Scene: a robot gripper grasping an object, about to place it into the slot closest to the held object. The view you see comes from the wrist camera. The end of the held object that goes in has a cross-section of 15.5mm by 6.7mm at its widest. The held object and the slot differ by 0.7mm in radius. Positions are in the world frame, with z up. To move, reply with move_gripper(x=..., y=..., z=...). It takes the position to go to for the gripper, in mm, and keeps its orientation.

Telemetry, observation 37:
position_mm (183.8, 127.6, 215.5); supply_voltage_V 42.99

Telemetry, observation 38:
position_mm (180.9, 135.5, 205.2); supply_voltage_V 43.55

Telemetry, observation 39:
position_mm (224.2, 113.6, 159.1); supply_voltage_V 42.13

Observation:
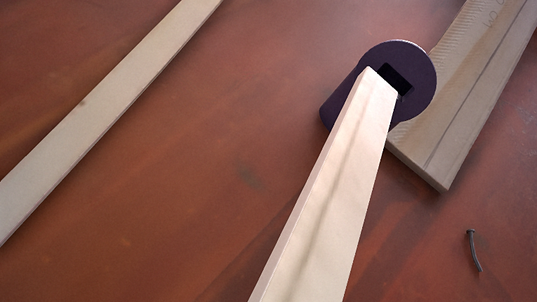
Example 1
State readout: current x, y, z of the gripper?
(224.2, 113.6, 159.1)

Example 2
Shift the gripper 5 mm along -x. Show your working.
Now at (224.2, 113.6, 159.1)
Move by (-5.0, 0.0, 0.0)
x: 224.2 - 5.0 = 219.2
y: 113.6 + 0.0 = 113.6
z: 159.1 + 0.0 = 159.1
=> move_gripper(x=219.2, y=113.6, z=159.1)
